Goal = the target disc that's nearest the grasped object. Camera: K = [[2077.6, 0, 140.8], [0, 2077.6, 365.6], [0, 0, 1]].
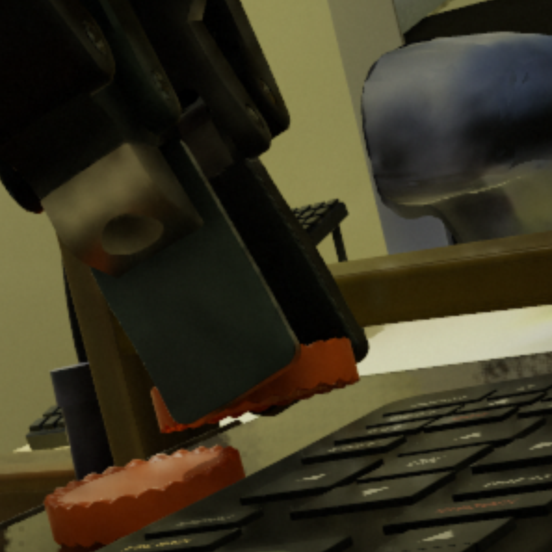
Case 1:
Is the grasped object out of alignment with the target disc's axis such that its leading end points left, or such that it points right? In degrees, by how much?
0 deg
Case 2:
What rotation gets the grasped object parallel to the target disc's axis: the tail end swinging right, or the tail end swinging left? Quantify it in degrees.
0 deg
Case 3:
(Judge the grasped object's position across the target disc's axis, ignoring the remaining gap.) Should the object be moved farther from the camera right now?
Yes
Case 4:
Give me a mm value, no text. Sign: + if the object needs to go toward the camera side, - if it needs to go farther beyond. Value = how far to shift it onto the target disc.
-5.6
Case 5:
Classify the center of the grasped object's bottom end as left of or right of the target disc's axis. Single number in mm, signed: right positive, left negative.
20.7
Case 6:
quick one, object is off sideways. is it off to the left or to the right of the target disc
to the right
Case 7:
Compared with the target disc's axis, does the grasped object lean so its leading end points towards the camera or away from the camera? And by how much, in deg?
Towards, 11 deg
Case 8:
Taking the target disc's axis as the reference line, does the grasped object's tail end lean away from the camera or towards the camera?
Away
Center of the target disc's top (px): (140, 474)
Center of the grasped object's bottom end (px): (260, 407)
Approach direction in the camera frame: [0.25, 0.96, 0.11]
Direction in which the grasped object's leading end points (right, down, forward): [0.25, 0.97, -0.08]
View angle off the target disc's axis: 81 deg
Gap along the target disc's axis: 6.3 mm
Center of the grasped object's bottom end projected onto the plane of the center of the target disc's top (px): (270, 446)
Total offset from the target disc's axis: 21.5 mm
